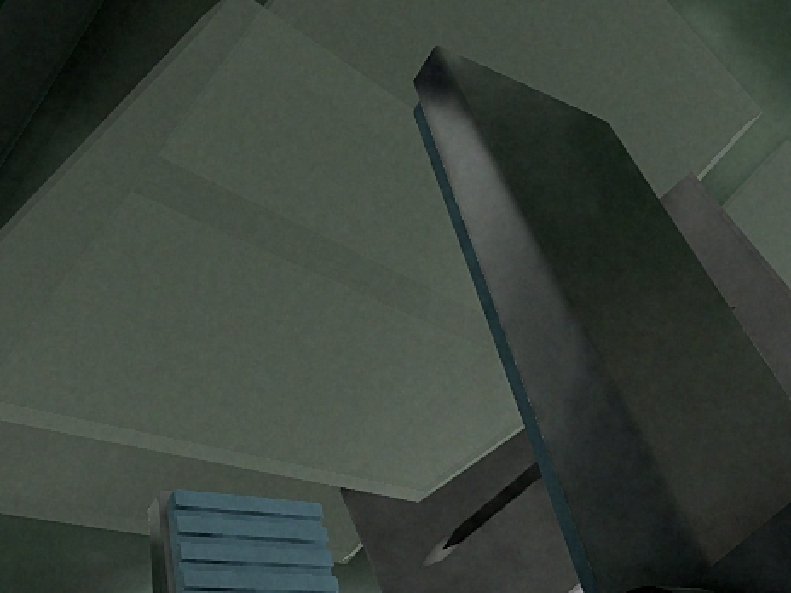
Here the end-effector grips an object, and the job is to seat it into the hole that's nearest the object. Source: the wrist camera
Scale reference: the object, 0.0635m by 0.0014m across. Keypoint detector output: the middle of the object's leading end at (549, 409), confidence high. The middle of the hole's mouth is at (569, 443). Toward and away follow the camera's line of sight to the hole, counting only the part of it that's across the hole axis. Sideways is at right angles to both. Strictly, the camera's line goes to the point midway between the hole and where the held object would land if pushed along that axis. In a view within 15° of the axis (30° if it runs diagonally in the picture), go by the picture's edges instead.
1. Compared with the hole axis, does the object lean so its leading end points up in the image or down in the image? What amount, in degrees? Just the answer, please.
Up, 5 degrees

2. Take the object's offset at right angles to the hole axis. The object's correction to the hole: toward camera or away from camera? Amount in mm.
Away from camera, 2 mm.

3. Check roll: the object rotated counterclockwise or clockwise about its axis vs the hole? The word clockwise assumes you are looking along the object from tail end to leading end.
Clockwise

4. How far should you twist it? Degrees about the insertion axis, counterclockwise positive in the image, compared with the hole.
+8
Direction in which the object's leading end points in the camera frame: [0.52, 0.20, 0.83]
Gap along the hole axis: 12 mm
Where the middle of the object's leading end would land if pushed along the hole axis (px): (585, 430)
